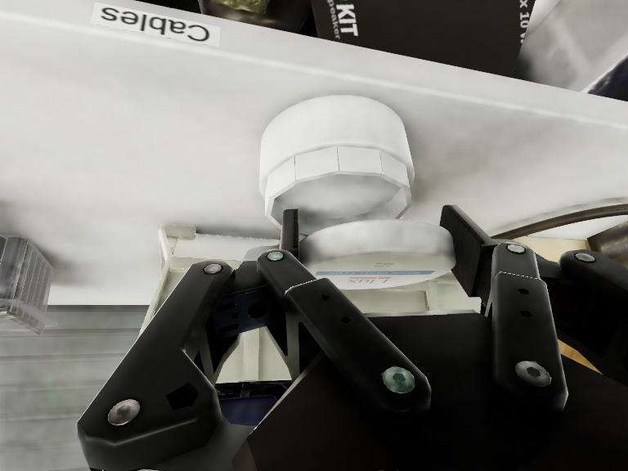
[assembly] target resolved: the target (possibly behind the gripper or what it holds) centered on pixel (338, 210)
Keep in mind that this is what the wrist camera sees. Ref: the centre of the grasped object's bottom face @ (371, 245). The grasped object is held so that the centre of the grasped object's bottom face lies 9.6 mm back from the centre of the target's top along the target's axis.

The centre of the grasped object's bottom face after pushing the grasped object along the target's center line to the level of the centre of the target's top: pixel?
(369, 224)
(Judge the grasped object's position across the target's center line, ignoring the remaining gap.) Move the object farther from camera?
No
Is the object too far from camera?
Yes
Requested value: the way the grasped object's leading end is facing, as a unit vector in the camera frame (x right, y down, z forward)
[-0.04, -0.94, 0.33]
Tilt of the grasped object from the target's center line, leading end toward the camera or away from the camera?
Toward
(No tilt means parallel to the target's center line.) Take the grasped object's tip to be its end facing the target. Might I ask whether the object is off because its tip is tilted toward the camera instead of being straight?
Yes
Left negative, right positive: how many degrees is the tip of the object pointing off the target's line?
2°
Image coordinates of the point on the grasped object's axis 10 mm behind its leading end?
(373, 268)
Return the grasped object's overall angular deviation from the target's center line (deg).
4°
